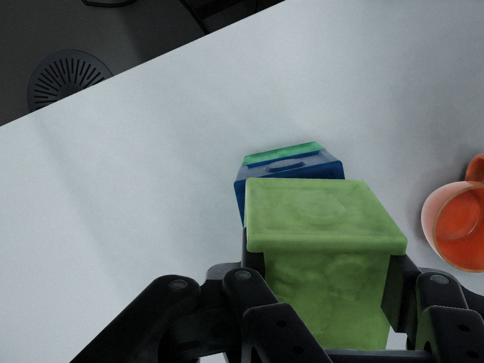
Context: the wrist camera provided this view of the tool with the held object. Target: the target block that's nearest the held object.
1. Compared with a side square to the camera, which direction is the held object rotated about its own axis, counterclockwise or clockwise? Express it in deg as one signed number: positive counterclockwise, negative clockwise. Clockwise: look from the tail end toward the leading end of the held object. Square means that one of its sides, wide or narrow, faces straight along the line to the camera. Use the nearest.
-18

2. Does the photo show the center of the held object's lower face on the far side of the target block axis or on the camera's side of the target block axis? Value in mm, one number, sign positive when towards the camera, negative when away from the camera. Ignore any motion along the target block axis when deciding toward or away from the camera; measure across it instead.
-0.3

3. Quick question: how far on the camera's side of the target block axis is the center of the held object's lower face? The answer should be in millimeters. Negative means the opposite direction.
-0.3

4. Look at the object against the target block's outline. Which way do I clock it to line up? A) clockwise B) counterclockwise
B

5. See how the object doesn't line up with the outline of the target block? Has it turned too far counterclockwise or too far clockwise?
clockwise

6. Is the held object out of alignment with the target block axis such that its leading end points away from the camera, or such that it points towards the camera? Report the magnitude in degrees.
12 degrees towards

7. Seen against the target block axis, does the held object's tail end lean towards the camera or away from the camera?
Away

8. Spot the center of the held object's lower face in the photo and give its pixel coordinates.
[300, 230]

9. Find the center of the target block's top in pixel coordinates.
[297, 224]

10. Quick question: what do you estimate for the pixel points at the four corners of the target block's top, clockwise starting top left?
[232, 182], [342, 160], [360, 266], [255, 285]

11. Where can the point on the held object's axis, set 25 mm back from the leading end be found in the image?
[308, 259]

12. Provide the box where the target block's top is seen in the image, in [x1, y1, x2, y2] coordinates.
[232, 160, 360, 285]

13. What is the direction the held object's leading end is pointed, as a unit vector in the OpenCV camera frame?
[-0.01, -0.38, 0.92]

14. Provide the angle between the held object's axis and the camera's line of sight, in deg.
30

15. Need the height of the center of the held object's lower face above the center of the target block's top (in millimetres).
8.6

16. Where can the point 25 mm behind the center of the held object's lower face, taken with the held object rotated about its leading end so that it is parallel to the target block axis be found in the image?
[305, 248]

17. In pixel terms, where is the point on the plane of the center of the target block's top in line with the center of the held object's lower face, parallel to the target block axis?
[299, 224]
